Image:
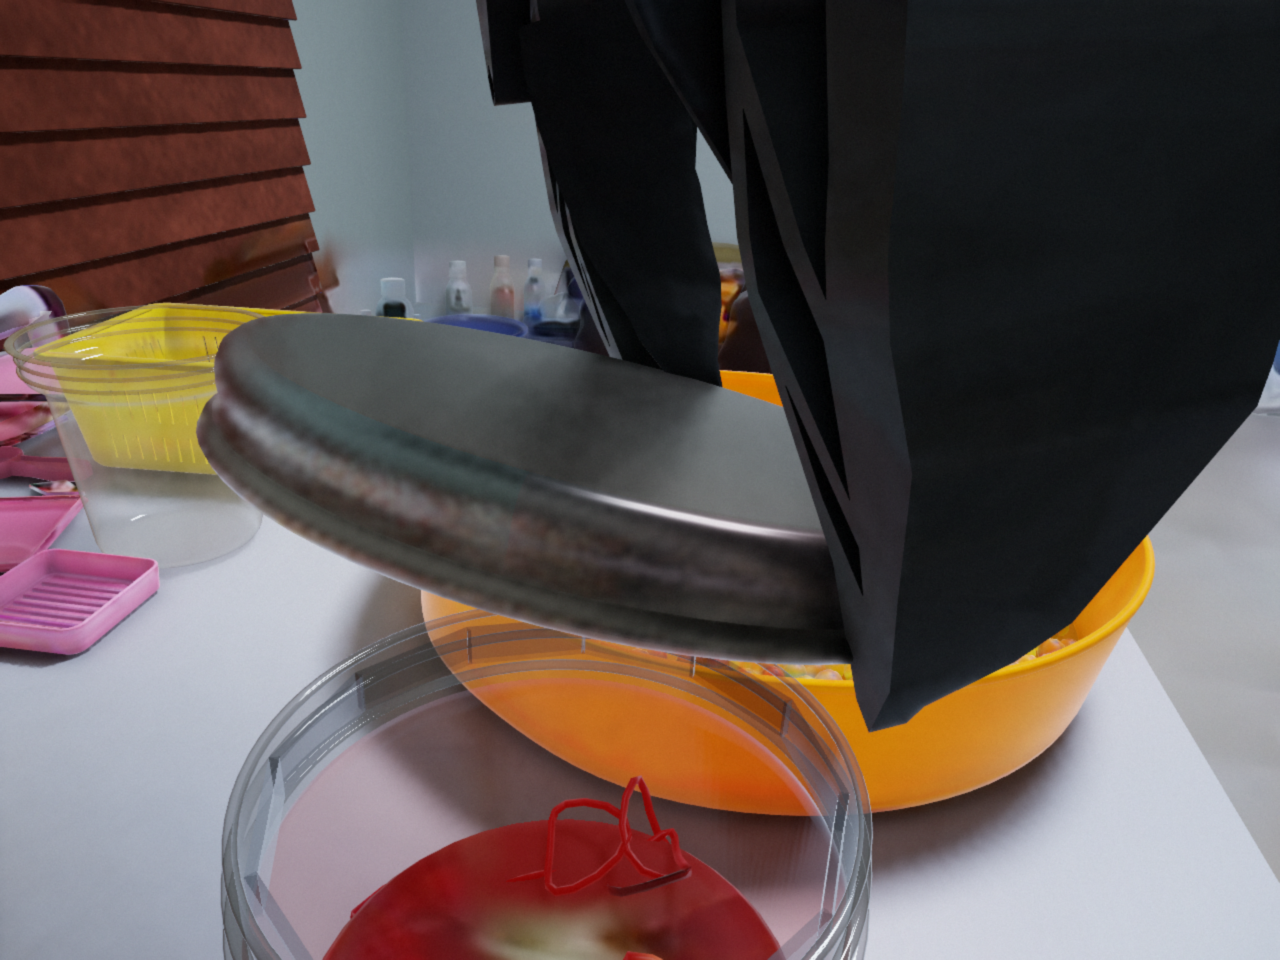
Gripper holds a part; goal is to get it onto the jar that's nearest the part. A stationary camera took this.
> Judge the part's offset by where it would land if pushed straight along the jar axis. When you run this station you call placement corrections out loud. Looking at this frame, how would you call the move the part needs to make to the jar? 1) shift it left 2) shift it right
1

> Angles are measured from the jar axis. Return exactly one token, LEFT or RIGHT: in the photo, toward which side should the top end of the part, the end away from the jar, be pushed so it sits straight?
LEFT

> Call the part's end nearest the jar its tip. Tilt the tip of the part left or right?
Right

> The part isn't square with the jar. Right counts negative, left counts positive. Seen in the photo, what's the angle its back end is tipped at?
-12°

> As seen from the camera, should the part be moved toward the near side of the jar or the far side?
near

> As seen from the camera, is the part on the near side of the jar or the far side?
far

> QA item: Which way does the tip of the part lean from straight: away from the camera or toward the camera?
The tip leans 9° toward the camera.

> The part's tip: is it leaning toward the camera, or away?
toward

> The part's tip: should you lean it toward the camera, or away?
away
